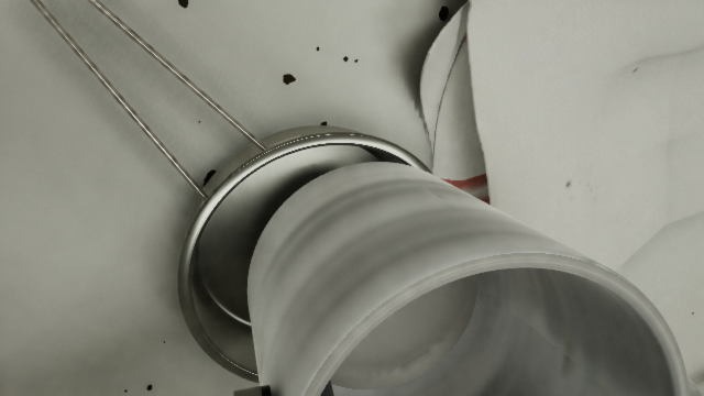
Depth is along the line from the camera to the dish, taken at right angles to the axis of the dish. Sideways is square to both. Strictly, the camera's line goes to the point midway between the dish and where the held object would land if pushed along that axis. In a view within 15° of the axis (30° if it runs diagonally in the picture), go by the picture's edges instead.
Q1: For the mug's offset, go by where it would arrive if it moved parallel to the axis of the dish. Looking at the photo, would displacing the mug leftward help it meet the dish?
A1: Yes
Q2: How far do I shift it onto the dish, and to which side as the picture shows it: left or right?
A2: 10.5 mm to the left
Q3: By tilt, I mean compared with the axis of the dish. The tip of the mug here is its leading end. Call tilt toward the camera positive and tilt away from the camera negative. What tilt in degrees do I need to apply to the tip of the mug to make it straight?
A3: +12°
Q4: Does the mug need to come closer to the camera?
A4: Yes.
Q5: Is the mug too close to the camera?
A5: No.
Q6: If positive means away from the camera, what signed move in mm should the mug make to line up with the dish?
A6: -6.0 mm
